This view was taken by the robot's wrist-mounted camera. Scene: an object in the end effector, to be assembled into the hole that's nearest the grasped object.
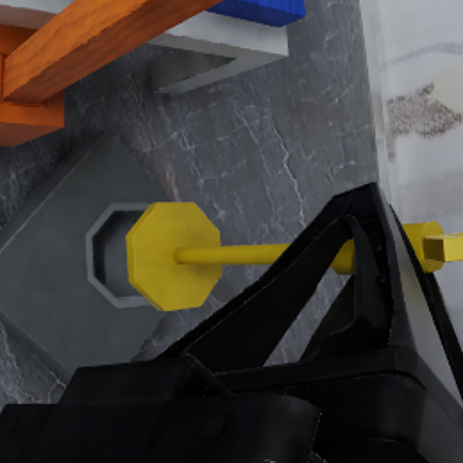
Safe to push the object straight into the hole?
No. Move the object 14 mm away from the camera. Then slide it straight in.
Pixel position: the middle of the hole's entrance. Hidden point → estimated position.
(133,255)
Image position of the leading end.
(172,255)
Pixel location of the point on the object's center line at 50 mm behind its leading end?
(268,254)
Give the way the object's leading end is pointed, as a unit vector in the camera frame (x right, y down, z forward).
[-0.70, 0.19, 0.69]
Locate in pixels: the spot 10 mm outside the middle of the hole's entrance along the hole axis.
(144,255)
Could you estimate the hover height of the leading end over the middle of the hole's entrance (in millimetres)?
51 mm
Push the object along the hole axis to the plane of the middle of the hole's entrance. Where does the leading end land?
(105,254)
